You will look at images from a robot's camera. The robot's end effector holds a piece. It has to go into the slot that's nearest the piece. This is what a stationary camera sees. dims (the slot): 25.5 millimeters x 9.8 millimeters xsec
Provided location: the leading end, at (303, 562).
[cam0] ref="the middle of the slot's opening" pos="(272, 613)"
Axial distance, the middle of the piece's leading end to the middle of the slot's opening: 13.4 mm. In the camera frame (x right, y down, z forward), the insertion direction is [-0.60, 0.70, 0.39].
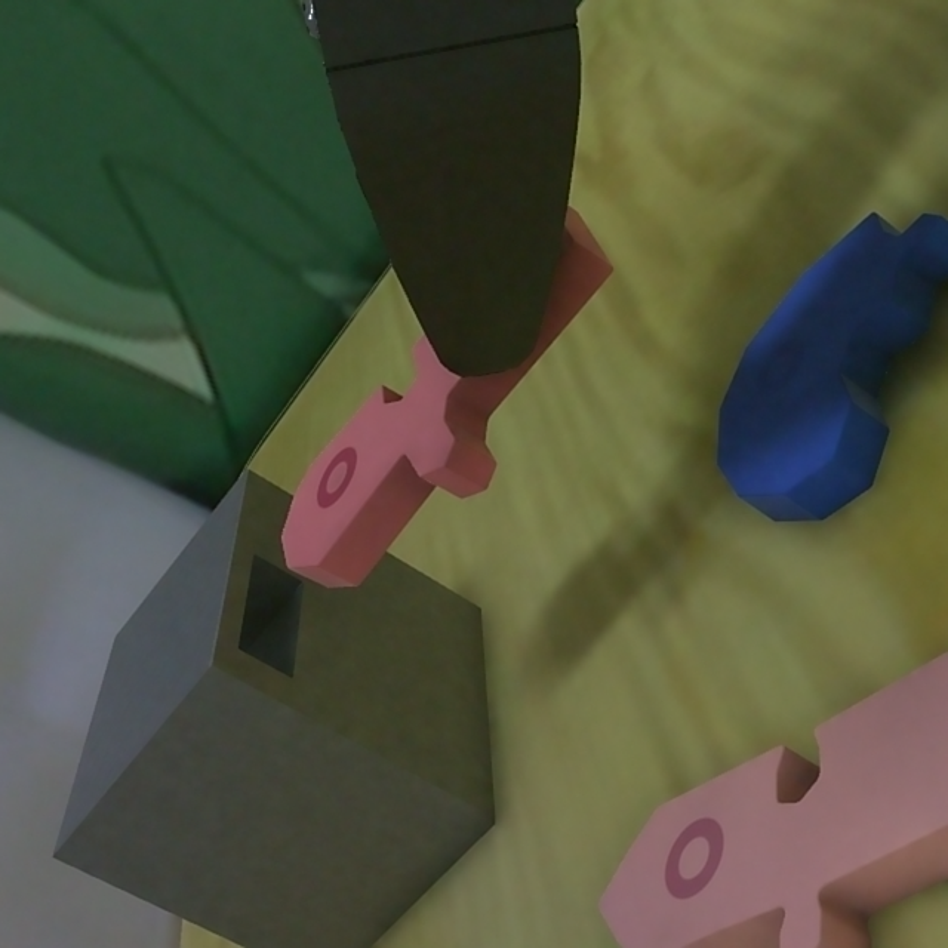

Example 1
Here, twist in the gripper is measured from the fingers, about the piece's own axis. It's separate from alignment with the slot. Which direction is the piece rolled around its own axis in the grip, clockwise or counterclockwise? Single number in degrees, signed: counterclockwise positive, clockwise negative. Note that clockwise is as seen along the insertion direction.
8.1

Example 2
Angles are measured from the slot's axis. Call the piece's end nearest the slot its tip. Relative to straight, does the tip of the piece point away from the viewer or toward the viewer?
toward

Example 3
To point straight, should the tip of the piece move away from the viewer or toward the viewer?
away

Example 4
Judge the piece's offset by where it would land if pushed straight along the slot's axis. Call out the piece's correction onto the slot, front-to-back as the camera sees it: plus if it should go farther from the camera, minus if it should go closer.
+4.8 mm

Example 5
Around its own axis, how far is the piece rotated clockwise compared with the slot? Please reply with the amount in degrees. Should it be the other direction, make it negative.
-9.1

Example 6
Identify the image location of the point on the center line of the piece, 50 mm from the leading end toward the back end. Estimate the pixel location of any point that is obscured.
(506, 312)

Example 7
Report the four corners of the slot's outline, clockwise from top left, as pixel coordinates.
(253, 553), (303, 582), (293, 678), (238, 648)

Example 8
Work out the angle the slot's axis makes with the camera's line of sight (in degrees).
58.0°

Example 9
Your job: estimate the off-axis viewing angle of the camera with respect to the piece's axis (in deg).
63.6°

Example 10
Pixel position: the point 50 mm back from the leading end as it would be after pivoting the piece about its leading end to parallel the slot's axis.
(505, 318)

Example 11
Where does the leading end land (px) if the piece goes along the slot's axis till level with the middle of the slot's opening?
(254, 620)
